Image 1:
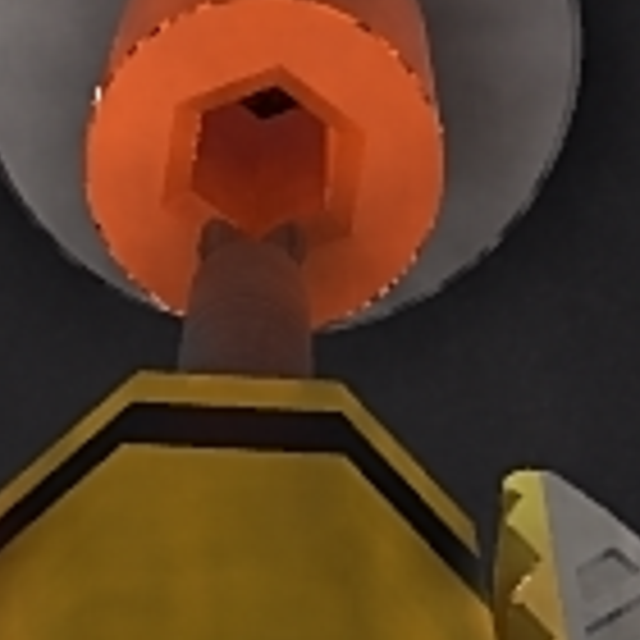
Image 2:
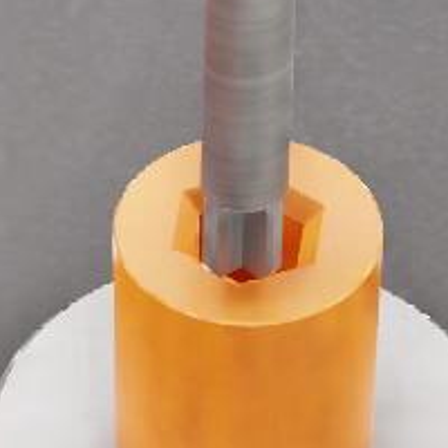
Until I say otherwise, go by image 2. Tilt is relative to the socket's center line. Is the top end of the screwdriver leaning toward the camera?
No
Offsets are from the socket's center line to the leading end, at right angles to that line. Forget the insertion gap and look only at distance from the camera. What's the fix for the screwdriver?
Move it away from the camera.
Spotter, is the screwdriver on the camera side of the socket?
Yes
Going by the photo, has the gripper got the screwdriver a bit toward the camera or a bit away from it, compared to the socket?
A bit toward the camera, 7.0 mm.
